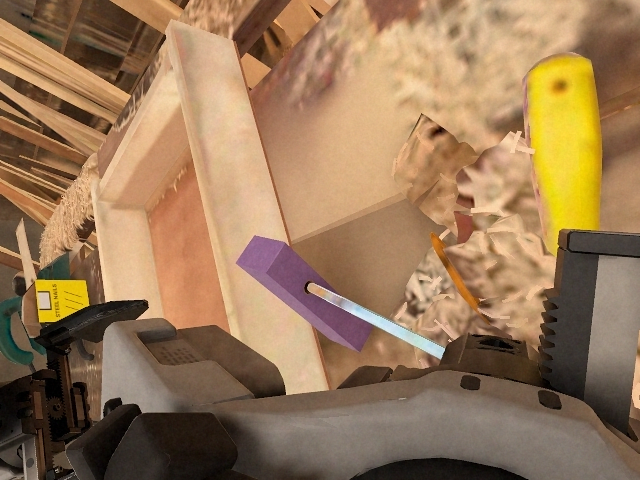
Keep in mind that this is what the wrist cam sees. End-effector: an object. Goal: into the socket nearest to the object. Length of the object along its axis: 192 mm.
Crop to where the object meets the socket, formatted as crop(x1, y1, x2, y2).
crop(280, 250, 380, 350)
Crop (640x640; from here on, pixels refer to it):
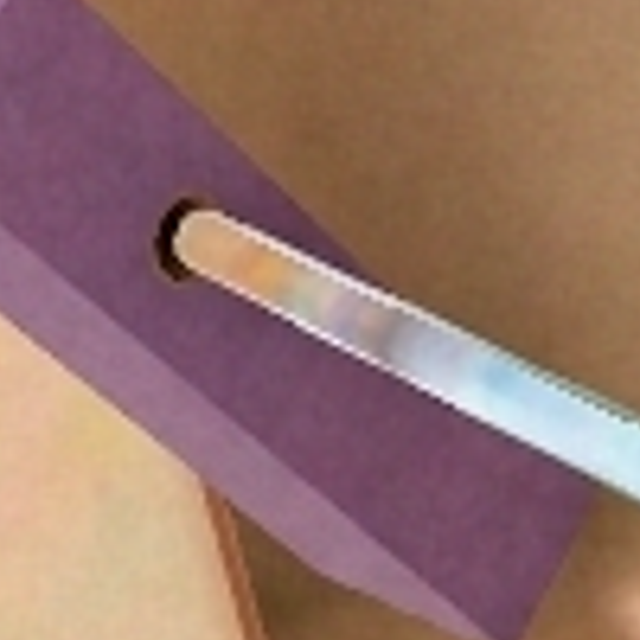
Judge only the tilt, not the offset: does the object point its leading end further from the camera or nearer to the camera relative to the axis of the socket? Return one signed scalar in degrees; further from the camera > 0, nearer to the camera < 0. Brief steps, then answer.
Leading end at (196, 236)
50 mm back along its center line: (408, 342)
If it were straight, that would be at (542, 348)
The difference has a component of 108.0 px nearer to the camera
At about 7.02 px/mm, that's 108.0 / 7.02 = 15.4 mm
Its back end leans asin(15.4 / 50) = 18° that way, so its leading end points further from the camera
Answer: 18
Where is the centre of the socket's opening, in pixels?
(188, 238)
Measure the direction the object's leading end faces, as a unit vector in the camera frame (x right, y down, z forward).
[-0.41, -0.09, 0.91]
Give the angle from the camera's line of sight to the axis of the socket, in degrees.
43 degrees
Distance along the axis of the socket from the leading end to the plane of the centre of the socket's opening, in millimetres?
1.0 mm
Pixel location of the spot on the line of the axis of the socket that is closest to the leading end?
(194, 240)
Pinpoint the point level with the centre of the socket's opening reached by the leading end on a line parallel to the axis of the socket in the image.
(190, 234)
